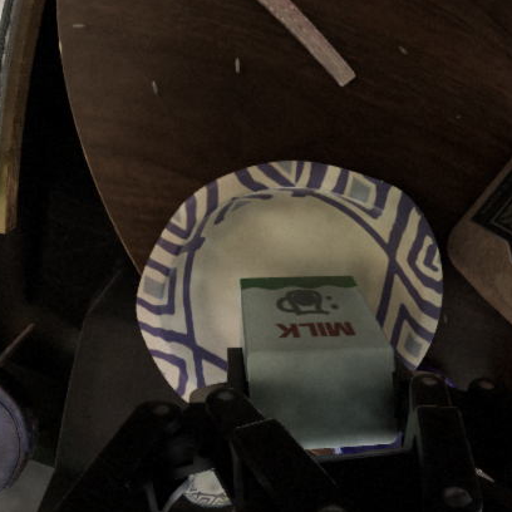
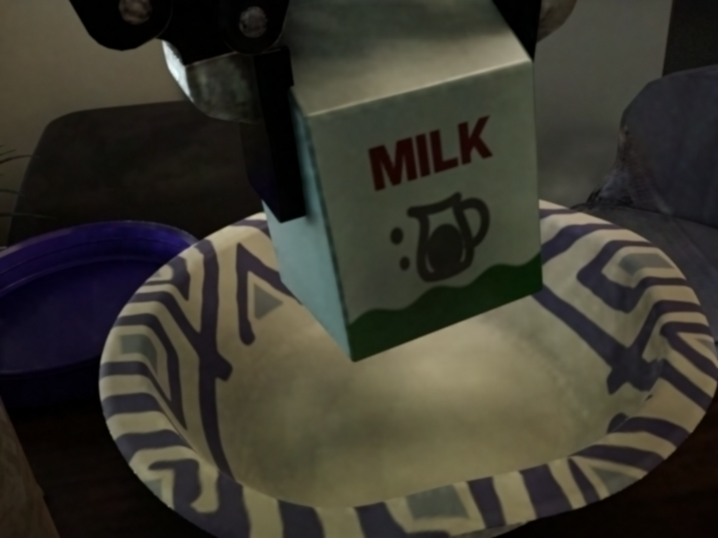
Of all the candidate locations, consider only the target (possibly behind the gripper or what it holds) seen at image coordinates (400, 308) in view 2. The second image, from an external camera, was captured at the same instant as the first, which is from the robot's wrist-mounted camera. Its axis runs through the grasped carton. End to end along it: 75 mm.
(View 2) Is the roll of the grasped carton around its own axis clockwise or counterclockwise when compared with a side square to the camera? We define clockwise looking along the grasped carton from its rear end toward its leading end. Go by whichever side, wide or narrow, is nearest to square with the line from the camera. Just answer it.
counterclockwise
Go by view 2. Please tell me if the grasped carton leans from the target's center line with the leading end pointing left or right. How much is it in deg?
right, 5 degrees
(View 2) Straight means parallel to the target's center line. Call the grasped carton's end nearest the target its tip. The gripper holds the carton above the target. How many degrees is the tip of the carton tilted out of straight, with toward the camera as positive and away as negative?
+4°
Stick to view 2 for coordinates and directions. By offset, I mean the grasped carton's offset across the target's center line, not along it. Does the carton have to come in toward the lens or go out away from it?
in
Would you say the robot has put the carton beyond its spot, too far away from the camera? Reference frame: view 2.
Yes
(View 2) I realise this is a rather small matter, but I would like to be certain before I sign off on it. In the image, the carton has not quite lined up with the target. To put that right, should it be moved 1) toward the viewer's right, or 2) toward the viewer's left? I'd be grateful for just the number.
2
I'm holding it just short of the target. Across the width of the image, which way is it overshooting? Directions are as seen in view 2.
To the right.
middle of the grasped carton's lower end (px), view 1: (293, 322)
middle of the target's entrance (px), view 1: (296, 315)
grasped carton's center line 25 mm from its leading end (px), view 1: (301, 355)
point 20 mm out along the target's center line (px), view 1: (302, 336)
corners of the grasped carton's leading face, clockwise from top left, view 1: (238, 276), (351, 274), (338, 361), (240, 366)
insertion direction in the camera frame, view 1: [-0.01, -0.48, 0.88]
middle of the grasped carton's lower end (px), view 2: (404, 289)
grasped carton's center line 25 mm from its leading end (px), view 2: (391, 198)
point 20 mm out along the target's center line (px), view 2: (396, 240)
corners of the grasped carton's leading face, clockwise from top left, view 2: (281, 284), (440, 230), (546, 294), (354, 369)
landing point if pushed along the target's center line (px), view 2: (405, 304)
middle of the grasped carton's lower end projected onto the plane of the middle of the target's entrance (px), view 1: (292, 318)
